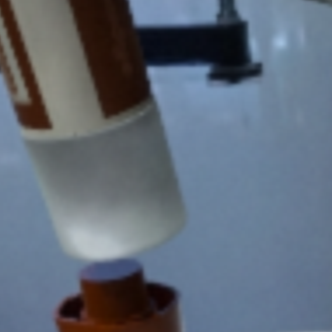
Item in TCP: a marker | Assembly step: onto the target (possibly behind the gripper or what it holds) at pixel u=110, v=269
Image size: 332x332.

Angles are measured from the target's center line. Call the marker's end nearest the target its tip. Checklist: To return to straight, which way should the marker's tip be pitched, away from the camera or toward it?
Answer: The tip should be pitched 4° toward the camera.
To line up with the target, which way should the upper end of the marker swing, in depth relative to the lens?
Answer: Away from the lens
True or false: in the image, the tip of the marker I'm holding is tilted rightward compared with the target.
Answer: True
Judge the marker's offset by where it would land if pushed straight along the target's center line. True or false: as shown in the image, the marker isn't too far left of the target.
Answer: True
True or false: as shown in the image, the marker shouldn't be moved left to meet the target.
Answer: False
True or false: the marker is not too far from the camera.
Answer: True
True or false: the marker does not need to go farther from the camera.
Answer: False
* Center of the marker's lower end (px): (125, 233)
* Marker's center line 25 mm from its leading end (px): (66, 42)
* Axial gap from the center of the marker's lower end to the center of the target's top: 5.7 mm
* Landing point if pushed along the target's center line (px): (133, 272)
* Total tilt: 7°
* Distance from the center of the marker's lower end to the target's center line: 4.4 mm
